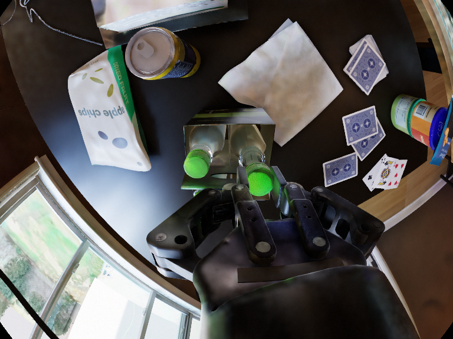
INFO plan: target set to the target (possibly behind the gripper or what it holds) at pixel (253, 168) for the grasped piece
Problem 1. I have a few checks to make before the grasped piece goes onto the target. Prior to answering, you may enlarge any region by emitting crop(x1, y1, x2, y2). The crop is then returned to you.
crop(200, 140, 300, 240)
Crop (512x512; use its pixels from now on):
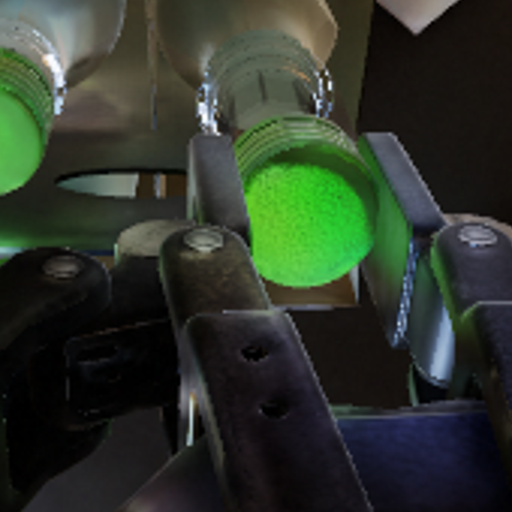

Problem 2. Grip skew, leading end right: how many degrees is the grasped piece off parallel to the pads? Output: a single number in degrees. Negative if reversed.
0

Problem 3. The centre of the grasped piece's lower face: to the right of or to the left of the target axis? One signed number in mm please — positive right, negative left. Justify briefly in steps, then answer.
Leading end at (291, 181), target at (274, 146)
Gap along the axis ≈ 15.2 mm
Pushed straight on, it lands at (282, 141)
Its miss has a component of 8.8 px right
Scale that way ≈ 5.2 px/mm
Offset = 8.8 / 5.2 = 1.7 mm
Answer: 1.7

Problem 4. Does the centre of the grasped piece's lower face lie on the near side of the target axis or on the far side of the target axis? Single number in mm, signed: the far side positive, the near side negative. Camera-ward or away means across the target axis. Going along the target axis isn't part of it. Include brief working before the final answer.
Leading end at (291, 181), target at (274, 146)
Gap along the axis ≈ 15.2 mm
Pushed straight on, it lands at (282, 141)
Its miss has a component of 3.4 px to the near side
Scale that way ≈ 4.59 px/mm
Offset = 3.4 / 4.59 = 0.7 mm
Answer: -0.7

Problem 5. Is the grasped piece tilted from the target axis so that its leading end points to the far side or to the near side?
Far side

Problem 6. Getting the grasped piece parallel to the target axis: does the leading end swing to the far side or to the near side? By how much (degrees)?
Near side, 8°

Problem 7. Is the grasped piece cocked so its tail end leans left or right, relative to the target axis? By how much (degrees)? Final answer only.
Right, 4°

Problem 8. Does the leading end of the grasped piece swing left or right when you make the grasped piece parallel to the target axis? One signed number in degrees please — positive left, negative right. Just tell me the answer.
-4

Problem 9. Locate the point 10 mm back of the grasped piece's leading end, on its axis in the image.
(300, 202)

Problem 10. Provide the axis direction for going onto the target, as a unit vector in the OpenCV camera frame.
[0.03, -0.47, 0.88]

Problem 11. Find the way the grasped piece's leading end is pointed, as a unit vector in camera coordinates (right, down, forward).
[-0.01, -0.32, 0.95]

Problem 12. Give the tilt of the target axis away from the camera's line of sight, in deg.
29°
